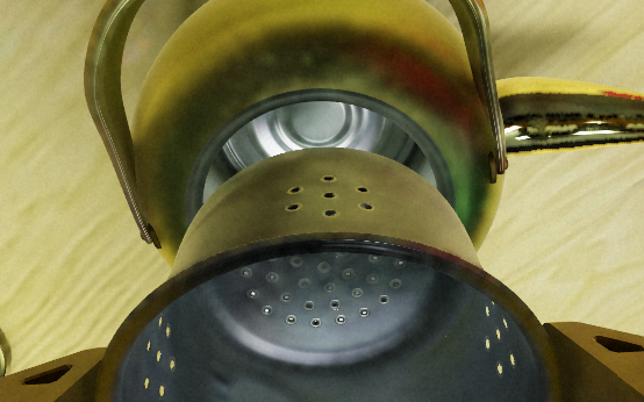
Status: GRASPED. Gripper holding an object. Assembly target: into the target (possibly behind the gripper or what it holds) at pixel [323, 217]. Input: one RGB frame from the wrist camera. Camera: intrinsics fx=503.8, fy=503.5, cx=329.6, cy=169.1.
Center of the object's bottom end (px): (325, 265)
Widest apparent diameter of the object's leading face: 257 px
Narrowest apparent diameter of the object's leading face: 209 px
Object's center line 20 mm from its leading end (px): (328, 326)
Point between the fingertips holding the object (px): (330, 356)
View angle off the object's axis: 37 degrees

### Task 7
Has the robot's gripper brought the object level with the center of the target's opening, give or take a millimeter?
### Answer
No
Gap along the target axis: 31 mm
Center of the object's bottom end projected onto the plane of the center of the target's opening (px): (322, 200)
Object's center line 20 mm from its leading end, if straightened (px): (328, 326)

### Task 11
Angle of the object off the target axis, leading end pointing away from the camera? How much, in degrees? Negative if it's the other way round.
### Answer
0

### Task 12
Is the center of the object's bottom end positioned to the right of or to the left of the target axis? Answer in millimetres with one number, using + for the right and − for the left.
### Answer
0

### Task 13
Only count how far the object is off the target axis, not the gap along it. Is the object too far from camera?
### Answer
No

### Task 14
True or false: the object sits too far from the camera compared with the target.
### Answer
False

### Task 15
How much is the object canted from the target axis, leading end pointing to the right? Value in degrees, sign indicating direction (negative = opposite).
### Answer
0
